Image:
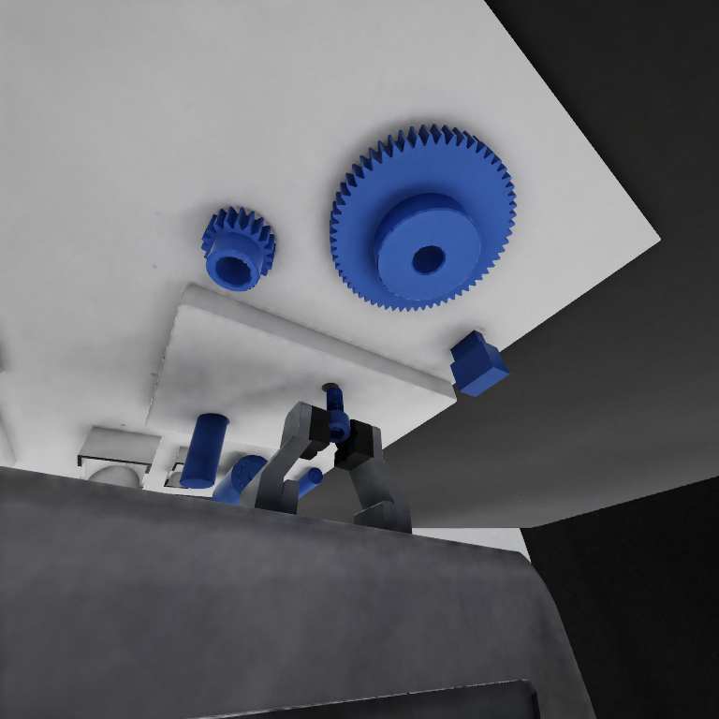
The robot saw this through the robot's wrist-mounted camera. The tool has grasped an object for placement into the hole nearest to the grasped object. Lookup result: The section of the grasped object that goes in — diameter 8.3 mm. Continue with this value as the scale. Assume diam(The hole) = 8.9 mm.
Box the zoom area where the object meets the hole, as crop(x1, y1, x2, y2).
crop(270, 370, 370, 470)
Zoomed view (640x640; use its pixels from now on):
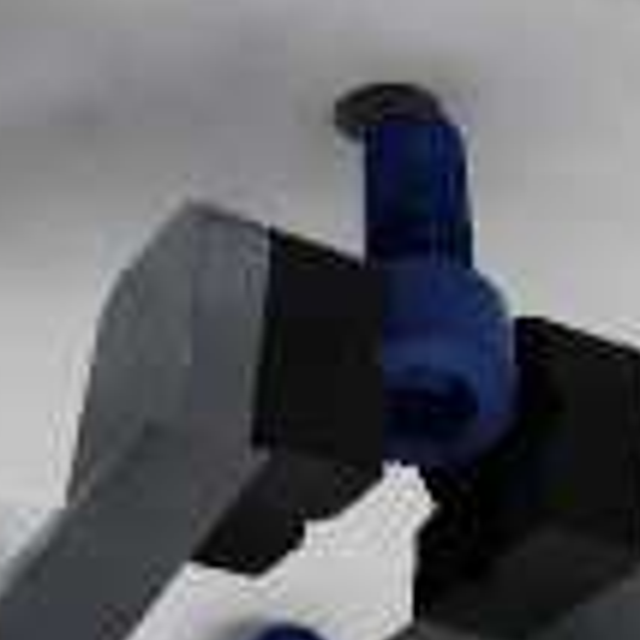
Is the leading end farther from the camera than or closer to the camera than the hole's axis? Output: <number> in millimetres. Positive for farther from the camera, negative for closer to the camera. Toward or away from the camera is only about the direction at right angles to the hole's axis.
0
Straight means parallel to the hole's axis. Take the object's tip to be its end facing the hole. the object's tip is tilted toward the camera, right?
no
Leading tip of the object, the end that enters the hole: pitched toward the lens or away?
Away
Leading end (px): (413, 147)
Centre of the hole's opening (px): (388, 115)
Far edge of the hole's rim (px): (389, 146)
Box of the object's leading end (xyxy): [362, 106, 464, 186]
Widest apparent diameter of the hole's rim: 110 px
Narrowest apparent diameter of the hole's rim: 62 px
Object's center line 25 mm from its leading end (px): (422, 368)
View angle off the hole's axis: 55°
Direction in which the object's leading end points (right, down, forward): [-0.09, -0.53, 0.84]
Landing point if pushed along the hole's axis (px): (412, 113)
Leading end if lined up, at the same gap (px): (389, 149)
